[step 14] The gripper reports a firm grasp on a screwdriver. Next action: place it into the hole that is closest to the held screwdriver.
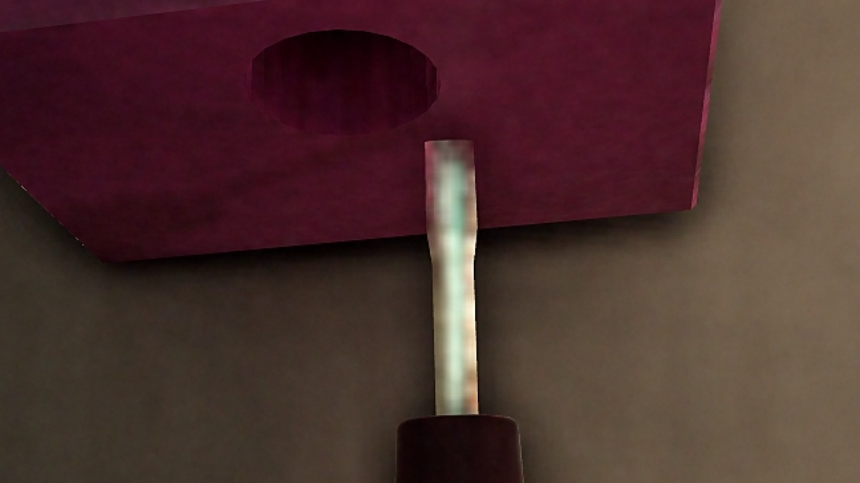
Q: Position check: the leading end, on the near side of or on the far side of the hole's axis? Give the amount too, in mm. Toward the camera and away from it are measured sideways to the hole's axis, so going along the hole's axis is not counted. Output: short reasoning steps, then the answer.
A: Leading end at [449, 141], hole at [342, 86]
Gap along the axis ≈ 2.2 mm
Pushed straight in, it lands at [448, 116]
Its miss has a component of 32.0 px to the far side
Scale that way ≈ 6.74 px/mm
Offset = 32.0 / 6.74 = 4.7 mm
Final answer: 4.7 mm to the far side
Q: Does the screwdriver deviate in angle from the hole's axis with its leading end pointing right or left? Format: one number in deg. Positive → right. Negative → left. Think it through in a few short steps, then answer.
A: Leading end at [449, 141]
20 mm back along its center line: [456, 393]
If it were straight, that would be at [458, 383]
The difference has a component of 0.1 px left
At about 13.42 px/mm, that's 0.1 / 13.42 = 0.0 mm
Its rear end leans asin(0.0 / 20) = 0° that way
Final answer: 0
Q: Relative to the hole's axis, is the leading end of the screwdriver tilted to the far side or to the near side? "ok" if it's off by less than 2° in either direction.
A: Near side
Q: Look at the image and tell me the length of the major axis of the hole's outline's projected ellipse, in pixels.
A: 197
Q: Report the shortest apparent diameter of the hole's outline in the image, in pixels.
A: 105
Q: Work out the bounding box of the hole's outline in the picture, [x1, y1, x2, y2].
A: [244, 29, 441, 135]
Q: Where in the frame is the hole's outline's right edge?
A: [441, 84]
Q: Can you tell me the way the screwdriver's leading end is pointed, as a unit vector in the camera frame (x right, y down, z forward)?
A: [-0.02, -0.98, 0.18]
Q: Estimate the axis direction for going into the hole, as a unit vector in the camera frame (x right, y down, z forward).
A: [-0.03, -0.94, 0.35]
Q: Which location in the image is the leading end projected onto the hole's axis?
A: [342, 112]
